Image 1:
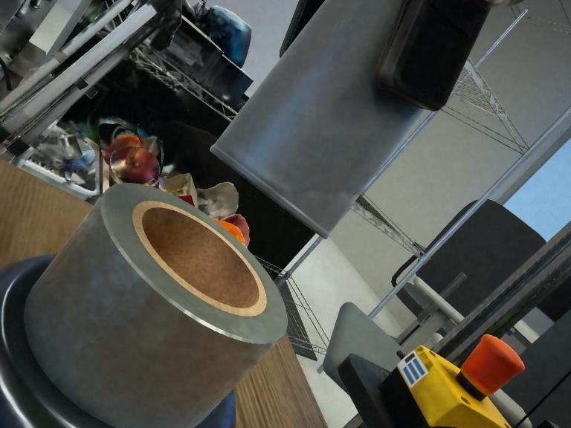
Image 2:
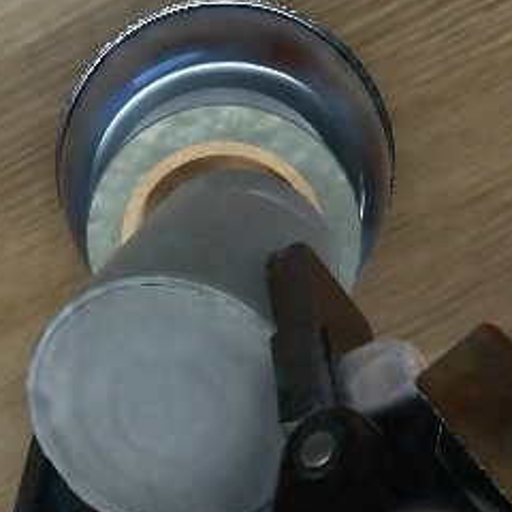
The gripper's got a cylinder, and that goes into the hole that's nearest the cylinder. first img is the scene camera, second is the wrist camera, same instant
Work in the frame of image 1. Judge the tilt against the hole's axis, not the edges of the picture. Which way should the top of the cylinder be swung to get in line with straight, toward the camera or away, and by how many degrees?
Toward the camera, 11°
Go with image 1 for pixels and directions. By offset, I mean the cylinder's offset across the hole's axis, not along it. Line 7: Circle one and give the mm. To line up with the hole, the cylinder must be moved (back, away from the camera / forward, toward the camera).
Back, away from the camera, 3 mm
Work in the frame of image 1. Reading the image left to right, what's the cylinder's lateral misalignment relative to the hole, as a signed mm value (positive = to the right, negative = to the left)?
+3 mm
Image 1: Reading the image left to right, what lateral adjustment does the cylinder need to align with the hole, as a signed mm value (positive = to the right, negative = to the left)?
-3 mm
